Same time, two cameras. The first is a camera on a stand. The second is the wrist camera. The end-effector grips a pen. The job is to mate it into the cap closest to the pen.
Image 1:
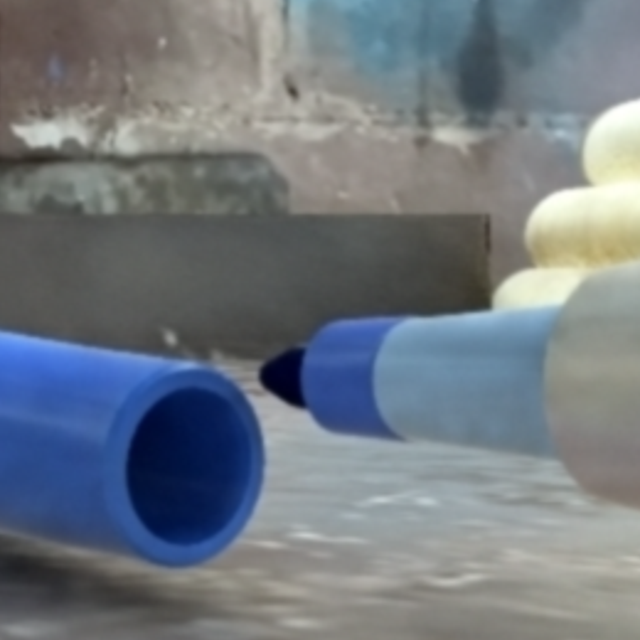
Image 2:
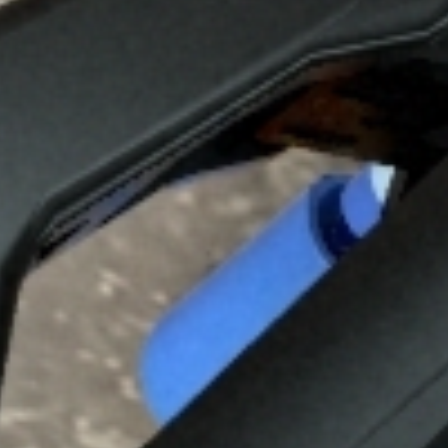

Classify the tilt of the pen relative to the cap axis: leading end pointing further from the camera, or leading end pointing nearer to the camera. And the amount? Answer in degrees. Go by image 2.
3° further
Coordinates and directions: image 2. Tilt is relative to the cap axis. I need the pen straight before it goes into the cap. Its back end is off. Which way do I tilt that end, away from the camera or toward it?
Away from the camera.
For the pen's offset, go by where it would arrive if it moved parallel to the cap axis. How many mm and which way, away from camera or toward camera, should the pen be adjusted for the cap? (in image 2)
7.6 mm away from the camera.
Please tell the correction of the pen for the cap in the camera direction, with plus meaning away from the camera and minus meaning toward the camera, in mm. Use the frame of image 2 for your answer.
+7.6 mm
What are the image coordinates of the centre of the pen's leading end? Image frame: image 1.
(266, 376)
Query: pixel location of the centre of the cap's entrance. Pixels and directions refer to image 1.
(190, 466)
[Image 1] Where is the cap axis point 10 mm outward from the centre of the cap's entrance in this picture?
(290, 484)
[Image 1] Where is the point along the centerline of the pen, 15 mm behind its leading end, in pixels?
(440, 380)
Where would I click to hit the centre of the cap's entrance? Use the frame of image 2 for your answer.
(357, 230)
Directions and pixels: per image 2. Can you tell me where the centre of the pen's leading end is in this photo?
(337, 243)
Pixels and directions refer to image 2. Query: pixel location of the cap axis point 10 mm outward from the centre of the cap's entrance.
(406, 183)
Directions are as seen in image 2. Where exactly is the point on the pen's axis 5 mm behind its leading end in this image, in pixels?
(360, 221)
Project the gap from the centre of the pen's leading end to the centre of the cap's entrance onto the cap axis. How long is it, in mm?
3.5 mm
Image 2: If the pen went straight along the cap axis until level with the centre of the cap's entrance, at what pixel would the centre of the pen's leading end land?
(320, 260)
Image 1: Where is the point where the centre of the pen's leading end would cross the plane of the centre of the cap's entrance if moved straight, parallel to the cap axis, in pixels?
(231, 372)
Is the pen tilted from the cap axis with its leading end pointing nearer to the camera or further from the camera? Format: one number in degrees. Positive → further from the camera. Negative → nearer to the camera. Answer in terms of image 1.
-1
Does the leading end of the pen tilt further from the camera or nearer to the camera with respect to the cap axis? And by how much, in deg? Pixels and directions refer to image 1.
1° nearer
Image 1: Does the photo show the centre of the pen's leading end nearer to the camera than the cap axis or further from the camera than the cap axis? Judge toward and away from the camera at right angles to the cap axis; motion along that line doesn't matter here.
Further
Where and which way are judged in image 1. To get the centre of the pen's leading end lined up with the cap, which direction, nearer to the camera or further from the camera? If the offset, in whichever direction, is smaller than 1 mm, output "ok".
Nearer
